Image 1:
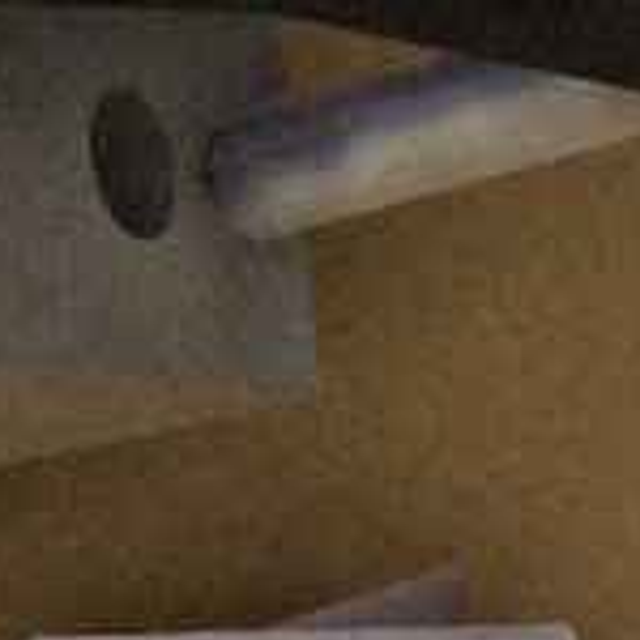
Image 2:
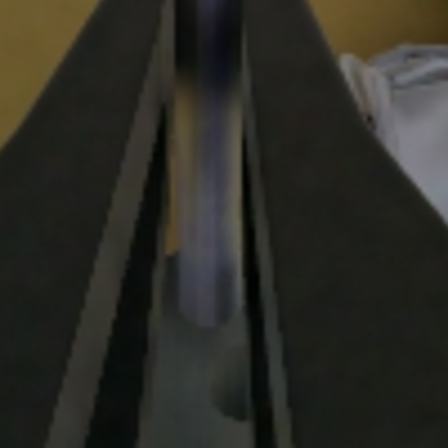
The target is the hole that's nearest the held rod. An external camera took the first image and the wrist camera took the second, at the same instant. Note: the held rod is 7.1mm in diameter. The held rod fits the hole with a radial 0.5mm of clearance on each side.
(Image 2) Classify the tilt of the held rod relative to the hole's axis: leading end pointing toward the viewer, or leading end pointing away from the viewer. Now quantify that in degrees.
0°
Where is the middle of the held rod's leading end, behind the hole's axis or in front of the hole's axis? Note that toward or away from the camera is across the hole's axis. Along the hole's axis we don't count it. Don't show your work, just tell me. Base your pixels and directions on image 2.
Behind
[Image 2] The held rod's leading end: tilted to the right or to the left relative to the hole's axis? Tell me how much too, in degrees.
Right, 1°
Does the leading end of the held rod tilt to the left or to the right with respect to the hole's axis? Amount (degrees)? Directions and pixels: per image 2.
Right, 1°
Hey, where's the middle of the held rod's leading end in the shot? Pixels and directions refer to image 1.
(232, 179)
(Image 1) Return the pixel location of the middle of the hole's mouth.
(133, 163)
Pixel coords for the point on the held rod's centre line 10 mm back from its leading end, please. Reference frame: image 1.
(397, 131)
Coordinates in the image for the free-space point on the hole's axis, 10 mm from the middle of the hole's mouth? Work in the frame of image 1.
(300, 114)
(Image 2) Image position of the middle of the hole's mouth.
(247, 381)
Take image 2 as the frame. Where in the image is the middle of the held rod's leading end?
(211, 303)
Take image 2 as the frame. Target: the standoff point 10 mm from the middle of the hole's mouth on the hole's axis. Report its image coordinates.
(249, 310)
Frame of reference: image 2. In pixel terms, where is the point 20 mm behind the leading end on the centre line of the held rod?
(210, 160)
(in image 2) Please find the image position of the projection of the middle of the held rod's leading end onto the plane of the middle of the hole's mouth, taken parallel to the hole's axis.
(211, 306)
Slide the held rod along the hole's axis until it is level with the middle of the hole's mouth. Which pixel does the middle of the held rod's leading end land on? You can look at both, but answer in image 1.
(225, 181)
